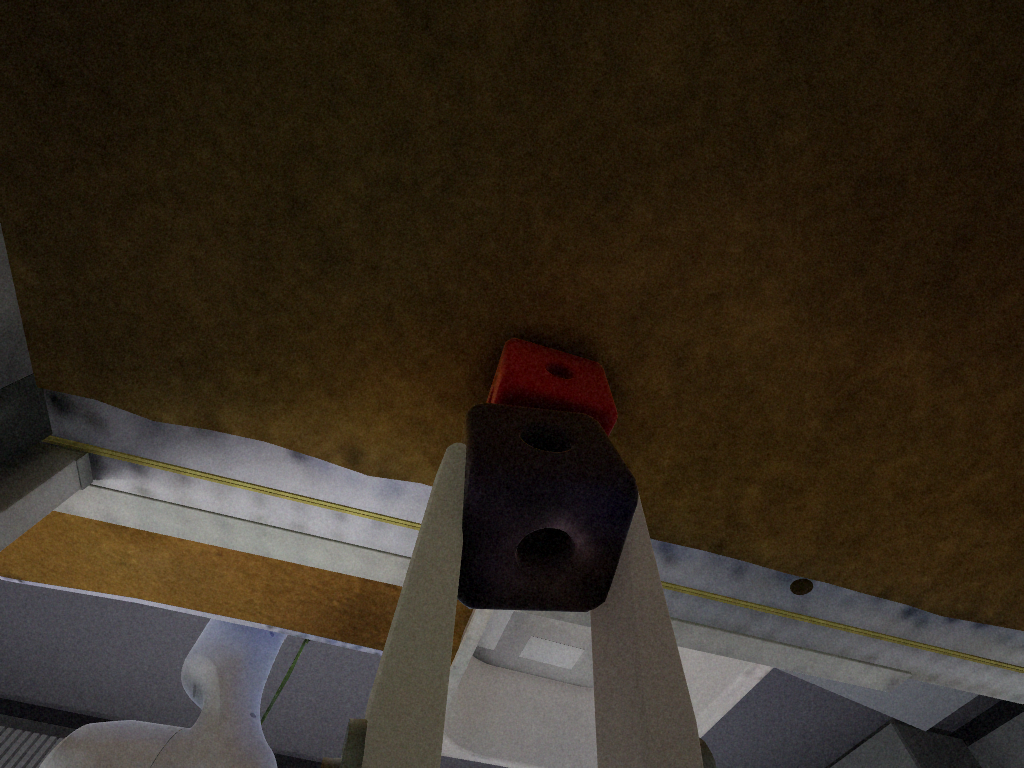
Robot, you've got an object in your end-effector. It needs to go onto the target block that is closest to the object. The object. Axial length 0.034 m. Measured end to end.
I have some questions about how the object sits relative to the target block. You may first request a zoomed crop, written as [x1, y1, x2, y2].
[380, 350, 710, 680]
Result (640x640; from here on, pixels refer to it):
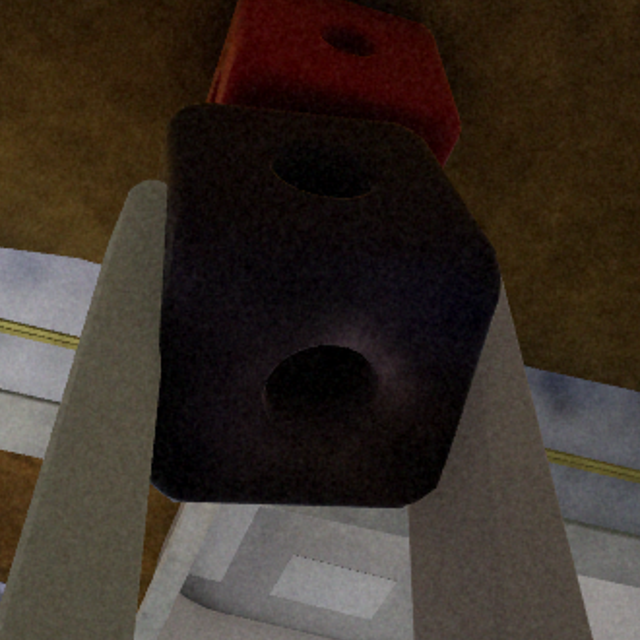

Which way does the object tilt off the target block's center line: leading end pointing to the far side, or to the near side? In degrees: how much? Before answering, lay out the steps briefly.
Leading end at (274, 216)
30 mm back along its center line: (313, 366)
If it were straight, that would be at (265, 388)
The difference has a component of 19.9 px to the near side
At about 6.66 px/mm, that's 19.9 / 6.66 = 3.0 mm
Its back end leans asin(3.0 / 30) = 6° that way, so its leading end points to the far side
Answer: Far side, 6 degrees

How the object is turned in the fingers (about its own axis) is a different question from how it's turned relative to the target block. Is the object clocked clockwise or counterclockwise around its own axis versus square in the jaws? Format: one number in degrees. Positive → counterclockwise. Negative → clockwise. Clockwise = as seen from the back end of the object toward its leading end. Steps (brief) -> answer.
Across its leading end, its midline runs from (153, 206) to (389, 227)
Square in the fingers, that would run from (155, 196) to (386, 236)
So it's rolled about 5° counterclockwise
Answer: 5

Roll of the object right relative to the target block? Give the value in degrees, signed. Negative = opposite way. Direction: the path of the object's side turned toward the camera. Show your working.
Across its leading end, its midline runs from (153, 206) to (389, 227)
Matched to the target block, that would run from (155, 194) to (386, 237)
So it's rolled about 6° left
Answer: -6

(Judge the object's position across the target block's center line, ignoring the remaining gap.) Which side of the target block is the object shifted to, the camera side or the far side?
The far side, 0.8 mm.

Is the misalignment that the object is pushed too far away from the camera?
Yes

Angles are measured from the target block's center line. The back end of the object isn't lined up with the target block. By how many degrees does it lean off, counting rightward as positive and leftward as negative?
+10°

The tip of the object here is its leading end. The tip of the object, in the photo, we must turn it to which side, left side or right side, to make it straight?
right
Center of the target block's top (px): (314, 190)
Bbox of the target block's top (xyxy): [178, 66, 462, 299]
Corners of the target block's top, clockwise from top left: (237, 66), (462, 130), (381, 299), (178, 246)
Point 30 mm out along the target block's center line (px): (316, 349)
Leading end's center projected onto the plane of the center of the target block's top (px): (275, 194)
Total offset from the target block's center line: 5.6 mm
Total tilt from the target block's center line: 11 degrees
